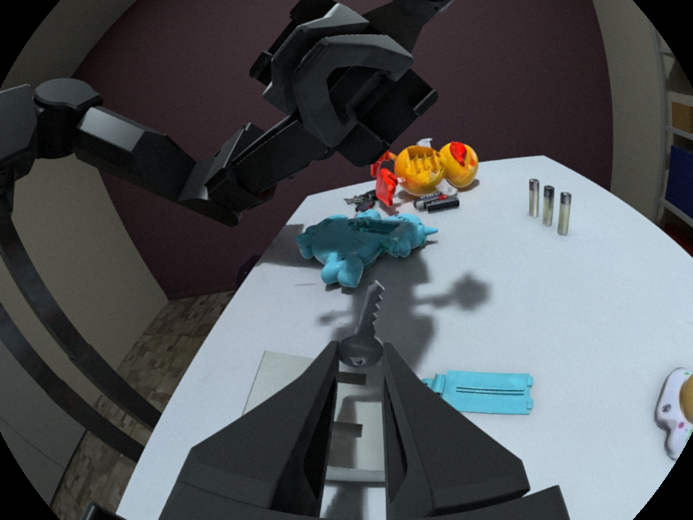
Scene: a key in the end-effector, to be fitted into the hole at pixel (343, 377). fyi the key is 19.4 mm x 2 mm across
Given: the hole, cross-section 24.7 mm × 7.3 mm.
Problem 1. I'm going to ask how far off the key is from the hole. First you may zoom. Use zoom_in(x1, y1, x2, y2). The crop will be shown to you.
zoom_in(280, 230, 500, 450)
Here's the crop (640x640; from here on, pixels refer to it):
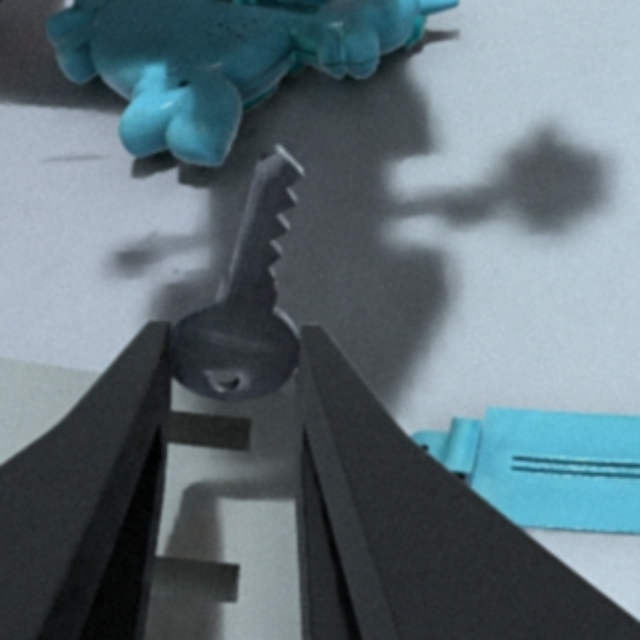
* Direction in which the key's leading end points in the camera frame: [-0.16, 0.91, 0.37]
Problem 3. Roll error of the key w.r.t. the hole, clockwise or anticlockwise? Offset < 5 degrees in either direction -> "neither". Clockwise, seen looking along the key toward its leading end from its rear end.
neither
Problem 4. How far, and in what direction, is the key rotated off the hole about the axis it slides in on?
2 degrees counterclockwise
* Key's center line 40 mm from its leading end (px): x=278, y=164
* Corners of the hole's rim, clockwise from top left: x=122, y=404, x=251, y=418, x=249, y=451, x=115, y=436
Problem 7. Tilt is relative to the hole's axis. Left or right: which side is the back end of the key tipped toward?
Right
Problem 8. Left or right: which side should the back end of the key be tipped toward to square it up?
Left
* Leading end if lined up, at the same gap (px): x=191, y=340
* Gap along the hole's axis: 29.1 mm
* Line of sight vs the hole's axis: 29 degrees
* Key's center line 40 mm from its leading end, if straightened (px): x=243, y=208
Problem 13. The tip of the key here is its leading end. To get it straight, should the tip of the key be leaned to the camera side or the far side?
Lean it 14° to the far side.
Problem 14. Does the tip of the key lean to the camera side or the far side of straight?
It leans to the camera side, by 14°.
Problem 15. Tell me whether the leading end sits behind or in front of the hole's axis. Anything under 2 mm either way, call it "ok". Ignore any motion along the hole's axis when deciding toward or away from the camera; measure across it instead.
In front
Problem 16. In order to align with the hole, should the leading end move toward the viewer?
No
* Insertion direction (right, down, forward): [-0.04, 0.81, 0.58]
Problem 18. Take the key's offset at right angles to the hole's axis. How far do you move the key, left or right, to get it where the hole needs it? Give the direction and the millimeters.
5.2 mm left
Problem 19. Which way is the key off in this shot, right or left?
It's off to the right.
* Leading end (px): x=219, y=396
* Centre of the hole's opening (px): x=184, y=428
